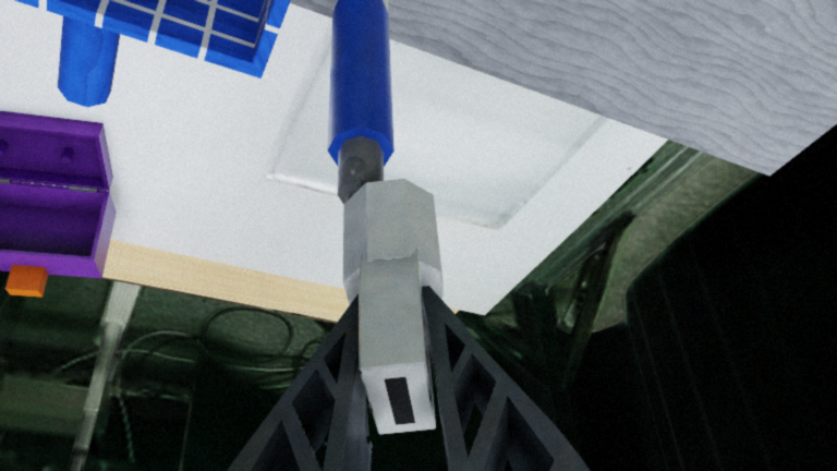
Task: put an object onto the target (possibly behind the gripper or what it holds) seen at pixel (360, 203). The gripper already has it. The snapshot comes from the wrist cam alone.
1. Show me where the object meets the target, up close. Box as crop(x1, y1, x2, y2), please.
crop(240, 110, 510, 380)
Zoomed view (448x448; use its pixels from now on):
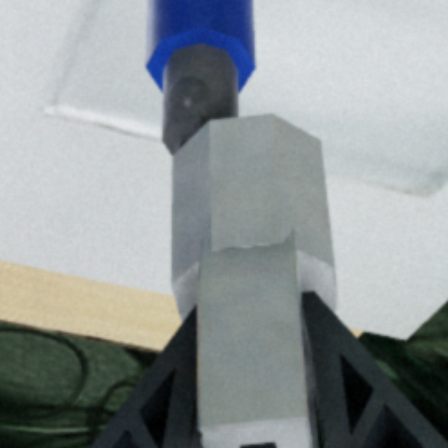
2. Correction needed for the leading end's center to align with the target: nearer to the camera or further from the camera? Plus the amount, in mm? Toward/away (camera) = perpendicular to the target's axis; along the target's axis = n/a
0 mm
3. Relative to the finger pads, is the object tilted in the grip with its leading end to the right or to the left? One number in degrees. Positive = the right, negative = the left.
0
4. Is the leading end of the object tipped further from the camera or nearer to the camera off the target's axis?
further
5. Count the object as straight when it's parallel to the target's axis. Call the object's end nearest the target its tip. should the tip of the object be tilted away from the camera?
no
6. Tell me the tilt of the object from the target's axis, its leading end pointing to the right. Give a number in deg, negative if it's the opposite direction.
-1
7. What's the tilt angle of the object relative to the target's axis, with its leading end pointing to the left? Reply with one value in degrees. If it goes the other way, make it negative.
1
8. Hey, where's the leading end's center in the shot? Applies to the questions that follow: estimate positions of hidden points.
(250, 167)
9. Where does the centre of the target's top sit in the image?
(200, 154)
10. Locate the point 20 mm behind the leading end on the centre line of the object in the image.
(257, 315)
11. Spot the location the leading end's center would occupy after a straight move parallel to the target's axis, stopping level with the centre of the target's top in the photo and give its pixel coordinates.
(249, 151)
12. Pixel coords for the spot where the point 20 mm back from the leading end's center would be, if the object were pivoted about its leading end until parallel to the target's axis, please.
(255, 324)
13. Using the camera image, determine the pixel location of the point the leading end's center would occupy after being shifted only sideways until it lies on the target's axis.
(200, 170)
